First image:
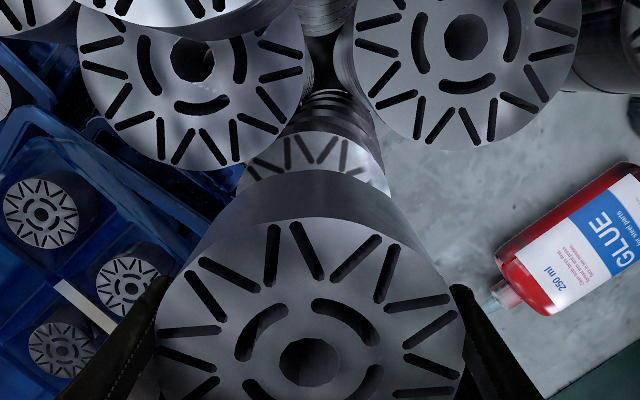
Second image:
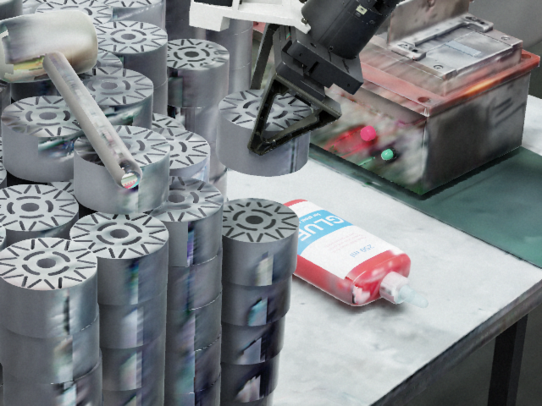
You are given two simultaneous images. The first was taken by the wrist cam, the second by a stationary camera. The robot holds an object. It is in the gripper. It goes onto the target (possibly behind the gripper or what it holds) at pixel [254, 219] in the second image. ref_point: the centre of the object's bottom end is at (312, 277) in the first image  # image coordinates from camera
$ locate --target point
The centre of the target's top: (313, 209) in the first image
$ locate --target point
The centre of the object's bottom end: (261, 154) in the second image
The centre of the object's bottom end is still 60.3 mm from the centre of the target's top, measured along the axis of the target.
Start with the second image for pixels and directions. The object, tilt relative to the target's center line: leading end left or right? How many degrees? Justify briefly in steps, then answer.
Leading end at (261, 154)
20 mm back along its center line: (263, 132)
If it were straight, that would be at (263, 132)
The difference has a component of 0.5 px right
At about 1.25 px/mm, that's 0.5 / 1.25 = 0.4 mm
Its back end leans asin(0.4 / 20) = 1° that way, so its leading end points left
So: left, 1°

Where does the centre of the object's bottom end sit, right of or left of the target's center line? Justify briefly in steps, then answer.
Leading end at (261, 154), target at (254, 219)
Gap along the axis ≈ 60.3 mm
Pushed straight on, it lands at (258, 219)
Its miss has a component of 4.1 px right
Scale that way ≈ 1.22 px/mm
Offset = 4.1 / 1.22 = 3.4 mm
So: right

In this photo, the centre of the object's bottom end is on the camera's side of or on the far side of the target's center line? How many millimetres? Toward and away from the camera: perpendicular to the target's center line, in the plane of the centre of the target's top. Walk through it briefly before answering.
The second image: leading end at (261, 154), target at (254, 219)
The first image: leading end at (312, 277), target at (313, 209)
Let g be the gap along the axis, d the offset away from the second image's camera, and s the offset to the right in the second image
s ≈ 3.4 mm
In the second image it looks 52.8 mm out along the axis: 0.87 g + 0.49 d = 52.8
In the first image it looks 0.5 mm across the axis (right is positive): 1.0 d - 0.05 s = 0.5
Solving: g = 60.3 mm, d = 0.7 mm
So: far side, 0.7 mm
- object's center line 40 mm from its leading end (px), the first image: (309, 361)
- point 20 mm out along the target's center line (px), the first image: (312, 224)
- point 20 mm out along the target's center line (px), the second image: (255, 198)
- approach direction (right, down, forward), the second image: [-0.05, 0.87, 0.48]
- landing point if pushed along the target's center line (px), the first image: (314, 216)

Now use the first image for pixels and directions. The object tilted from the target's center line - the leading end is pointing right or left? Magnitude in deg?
0°
